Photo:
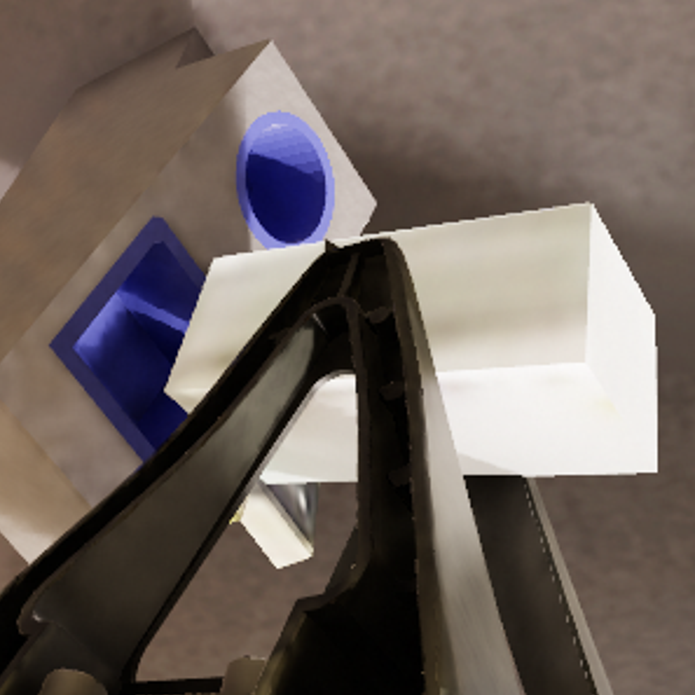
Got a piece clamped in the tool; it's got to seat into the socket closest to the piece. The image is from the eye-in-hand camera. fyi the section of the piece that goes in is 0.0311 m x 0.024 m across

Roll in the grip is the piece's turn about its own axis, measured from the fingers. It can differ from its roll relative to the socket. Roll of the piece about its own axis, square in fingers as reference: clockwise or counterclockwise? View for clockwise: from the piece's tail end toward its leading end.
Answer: Counterclockwise

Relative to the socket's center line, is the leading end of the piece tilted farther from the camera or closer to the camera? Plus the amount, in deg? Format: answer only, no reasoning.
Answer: Closer, 9°

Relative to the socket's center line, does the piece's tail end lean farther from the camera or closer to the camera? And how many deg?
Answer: Farther, 9°

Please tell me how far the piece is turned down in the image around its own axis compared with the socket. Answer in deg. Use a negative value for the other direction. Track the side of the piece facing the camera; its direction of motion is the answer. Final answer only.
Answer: 13

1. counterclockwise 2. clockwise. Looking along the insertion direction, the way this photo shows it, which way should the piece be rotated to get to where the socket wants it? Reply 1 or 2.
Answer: 2

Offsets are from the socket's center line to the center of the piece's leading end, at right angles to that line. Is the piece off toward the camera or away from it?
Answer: away

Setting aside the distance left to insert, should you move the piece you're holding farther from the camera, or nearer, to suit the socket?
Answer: Nearer

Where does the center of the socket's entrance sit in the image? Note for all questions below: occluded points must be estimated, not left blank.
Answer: [170, 356]

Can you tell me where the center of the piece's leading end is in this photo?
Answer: [241, 367]

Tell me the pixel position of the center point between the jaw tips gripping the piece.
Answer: [412, 323]

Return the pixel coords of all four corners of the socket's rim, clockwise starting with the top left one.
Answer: [159, 236], [253, 363], [182, 484], [72, 347]

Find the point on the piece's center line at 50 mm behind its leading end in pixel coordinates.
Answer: [520, 351]

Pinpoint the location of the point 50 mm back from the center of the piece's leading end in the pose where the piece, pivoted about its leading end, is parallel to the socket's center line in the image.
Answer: [495, 350]

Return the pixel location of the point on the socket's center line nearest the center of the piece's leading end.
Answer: [220, 352]

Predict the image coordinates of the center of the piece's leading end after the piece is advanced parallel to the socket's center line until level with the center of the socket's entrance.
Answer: [191, 370]

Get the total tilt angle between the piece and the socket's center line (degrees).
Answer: 9°

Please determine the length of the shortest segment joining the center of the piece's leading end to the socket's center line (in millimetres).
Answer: 5.3 mm
